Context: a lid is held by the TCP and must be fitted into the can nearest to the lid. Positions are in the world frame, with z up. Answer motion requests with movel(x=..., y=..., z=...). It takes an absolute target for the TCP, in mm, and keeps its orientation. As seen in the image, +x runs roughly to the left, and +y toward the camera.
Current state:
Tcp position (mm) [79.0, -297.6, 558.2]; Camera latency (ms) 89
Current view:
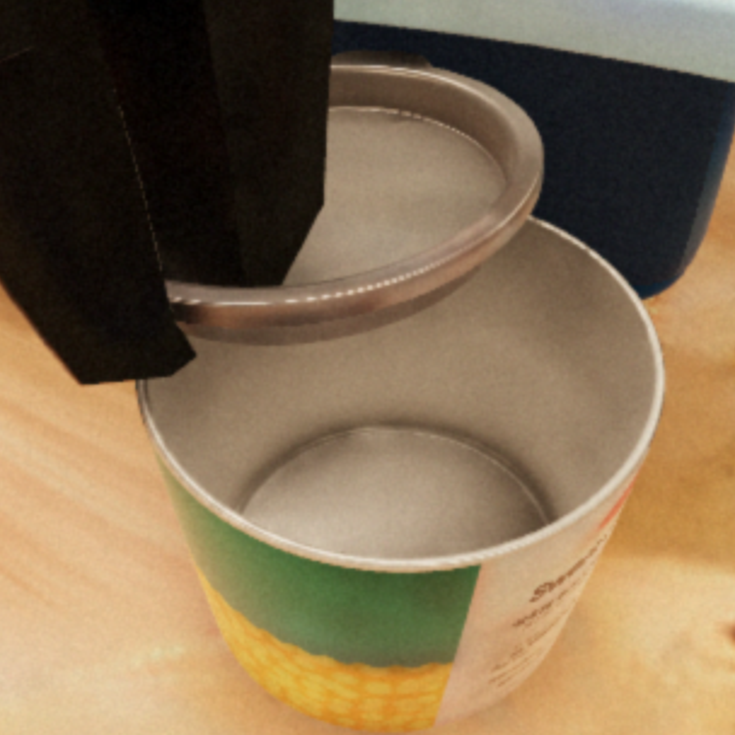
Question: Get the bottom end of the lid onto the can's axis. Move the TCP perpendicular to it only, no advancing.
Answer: movel(x=69.6, y=-275.4, z=558.2)
